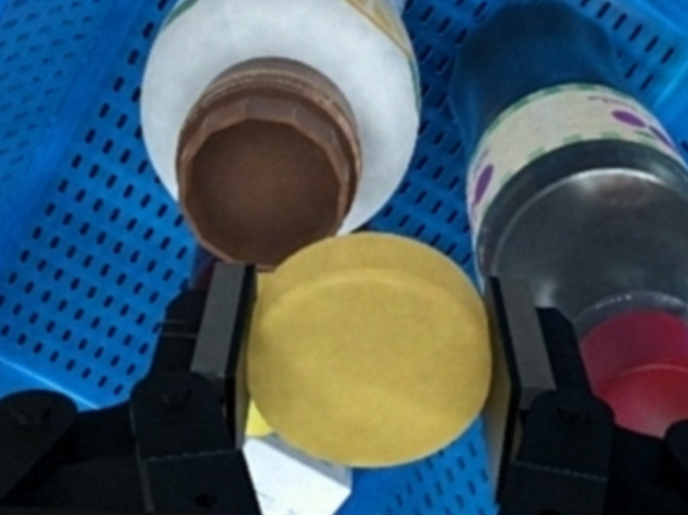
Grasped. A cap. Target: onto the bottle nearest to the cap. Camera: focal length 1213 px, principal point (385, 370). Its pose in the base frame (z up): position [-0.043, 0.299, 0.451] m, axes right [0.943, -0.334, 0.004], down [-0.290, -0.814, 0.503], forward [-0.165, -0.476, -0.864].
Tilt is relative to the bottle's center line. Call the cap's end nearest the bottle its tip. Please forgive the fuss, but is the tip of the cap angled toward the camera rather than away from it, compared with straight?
Yes
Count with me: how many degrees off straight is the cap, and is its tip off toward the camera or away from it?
7 degrees, toward the camera.
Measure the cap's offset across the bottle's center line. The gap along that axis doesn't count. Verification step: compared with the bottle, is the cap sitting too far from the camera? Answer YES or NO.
YES
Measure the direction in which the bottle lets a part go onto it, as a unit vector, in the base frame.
[0.00, 0.00, -1.00]
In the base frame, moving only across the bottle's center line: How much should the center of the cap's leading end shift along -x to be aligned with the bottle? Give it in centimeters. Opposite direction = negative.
1.8
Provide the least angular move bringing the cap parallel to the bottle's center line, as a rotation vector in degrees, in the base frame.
[-6, 2, 0]
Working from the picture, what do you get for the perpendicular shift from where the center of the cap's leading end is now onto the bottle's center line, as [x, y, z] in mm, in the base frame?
[-18.3, 13.7, 0.0]
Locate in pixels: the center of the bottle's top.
(262, 194)
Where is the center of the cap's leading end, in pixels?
(369, 330)
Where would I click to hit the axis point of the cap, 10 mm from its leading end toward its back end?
(368, 365)
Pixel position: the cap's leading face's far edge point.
(355, 420)
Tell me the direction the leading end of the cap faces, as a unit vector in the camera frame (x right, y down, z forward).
[0.00, -0.60, 0.80]
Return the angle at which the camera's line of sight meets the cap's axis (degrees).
35
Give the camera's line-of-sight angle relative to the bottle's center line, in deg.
23
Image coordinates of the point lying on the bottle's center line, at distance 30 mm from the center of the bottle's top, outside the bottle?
(248, 257)
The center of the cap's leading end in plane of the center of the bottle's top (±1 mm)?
no
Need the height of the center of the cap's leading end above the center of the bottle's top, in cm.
4.5
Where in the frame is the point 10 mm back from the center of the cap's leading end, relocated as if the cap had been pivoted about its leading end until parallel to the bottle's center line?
(369, 359)
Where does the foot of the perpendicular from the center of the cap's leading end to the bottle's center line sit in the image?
(240, 295)
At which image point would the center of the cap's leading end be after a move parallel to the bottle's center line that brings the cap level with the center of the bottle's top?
(371, 225)
